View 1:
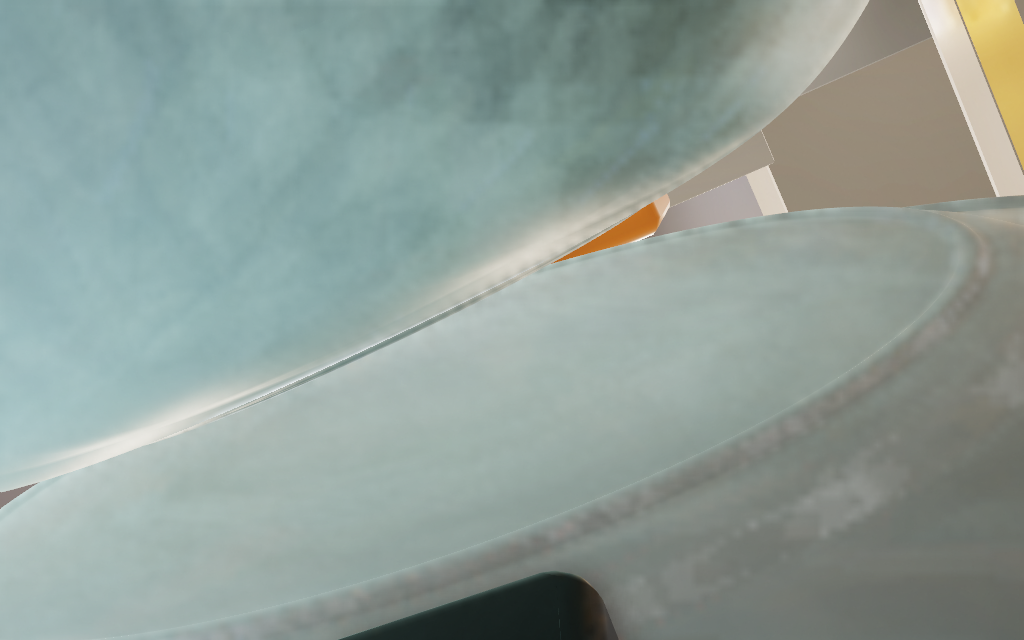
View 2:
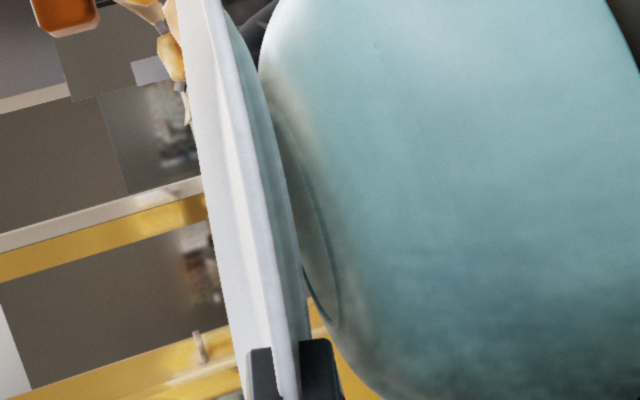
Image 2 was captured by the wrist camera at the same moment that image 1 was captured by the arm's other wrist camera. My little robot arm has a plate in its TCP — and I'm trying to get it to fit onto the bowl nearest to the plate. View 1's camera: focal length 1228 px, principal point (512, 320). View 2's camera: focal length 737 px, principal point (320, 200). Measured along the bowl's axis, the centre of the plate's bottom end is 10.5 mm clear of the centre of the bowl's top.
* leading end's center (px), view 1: (444, 375)
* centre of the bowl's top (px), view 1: (390, 309)
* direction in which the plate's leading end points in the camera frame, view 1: [-0.32, -0.93, -0.18]
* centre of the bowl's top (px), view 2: (298, 221)
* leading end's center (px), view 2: (265, 232)
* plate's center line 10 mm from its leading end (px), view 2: (234, 238)
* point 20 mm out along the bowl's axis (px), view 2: (237, 240)
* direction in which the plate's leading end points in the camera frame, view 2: [0.97, -0.18, 0.19]
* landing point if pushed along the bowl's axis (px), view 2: (296, 222)
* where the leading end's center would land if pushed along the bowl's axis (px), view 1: (407, 299)
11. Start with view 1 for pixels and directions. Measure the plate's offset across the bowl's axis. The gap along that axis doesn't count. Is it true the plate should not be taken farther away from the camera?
Yes
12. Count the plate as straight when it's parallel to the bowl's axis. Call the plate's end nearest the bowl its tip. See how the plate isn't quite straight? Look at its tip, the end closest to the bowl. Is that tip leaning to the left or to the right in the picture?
Right
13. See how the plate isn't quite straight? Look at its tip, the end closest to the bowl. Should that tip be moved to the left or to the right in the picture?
Left
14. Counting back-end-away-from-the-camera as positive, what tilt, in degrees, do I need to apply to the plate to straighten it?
-3 degrees
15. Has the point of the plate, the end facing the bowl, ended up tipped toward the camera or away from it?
Toward the camera
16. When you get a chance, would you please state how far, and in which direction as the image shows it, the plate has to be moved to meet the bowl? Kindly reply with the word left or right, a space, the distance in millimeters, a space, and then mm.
left 2.4 mm
